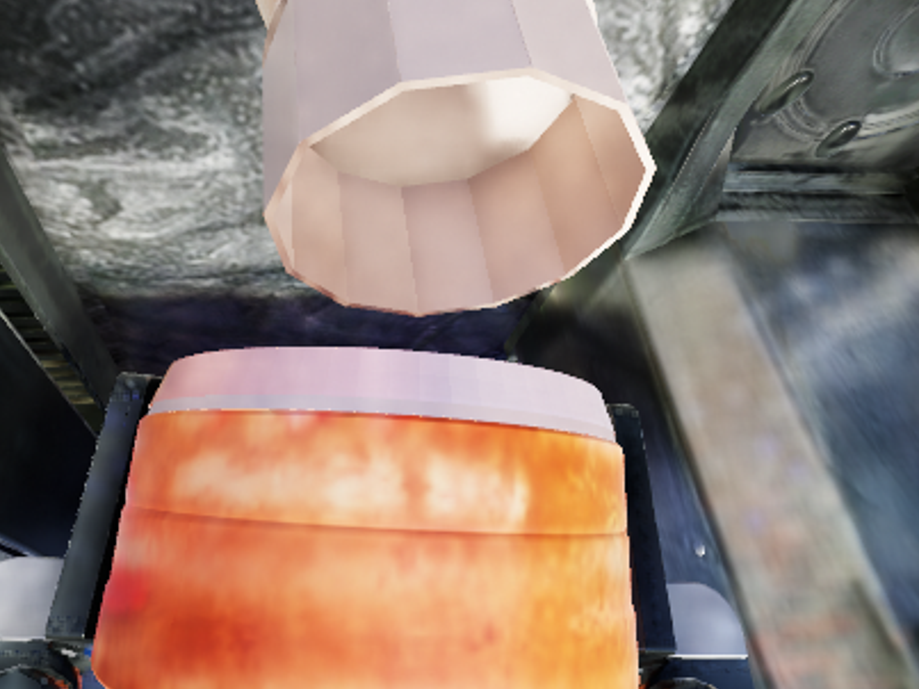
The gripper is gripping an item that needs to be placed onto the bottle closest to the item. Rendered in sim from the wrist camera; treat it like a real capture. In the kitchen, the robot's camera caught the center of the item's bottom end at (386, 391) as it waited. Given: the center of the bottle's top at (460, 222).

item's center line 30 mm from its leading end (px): (373, 597)
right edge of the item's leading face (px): (600, 401)
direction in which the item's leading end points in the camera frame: [0.05, -0.96, 0.29]
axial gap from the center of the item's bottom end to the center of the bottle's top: 26 mm
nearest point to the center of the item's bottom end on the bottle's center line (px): (487, 360)
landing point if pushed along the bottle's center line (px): (372, 257)
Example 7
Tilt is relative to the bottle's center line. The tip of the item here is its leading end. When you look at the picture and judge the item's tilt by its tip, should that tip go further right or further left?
The tip should go further left.
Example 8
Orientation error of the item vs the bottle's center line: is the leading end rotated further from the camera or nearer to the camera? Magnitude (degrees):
nearer, 13°
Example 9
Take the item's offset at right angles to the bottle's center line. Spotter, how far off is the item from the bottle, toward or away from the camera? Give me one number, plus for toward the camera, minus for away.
-7 mm
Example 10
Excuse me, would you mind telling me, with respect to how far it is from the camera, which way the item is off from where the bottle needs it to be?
Too far from the camera
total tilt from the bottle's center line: 17°
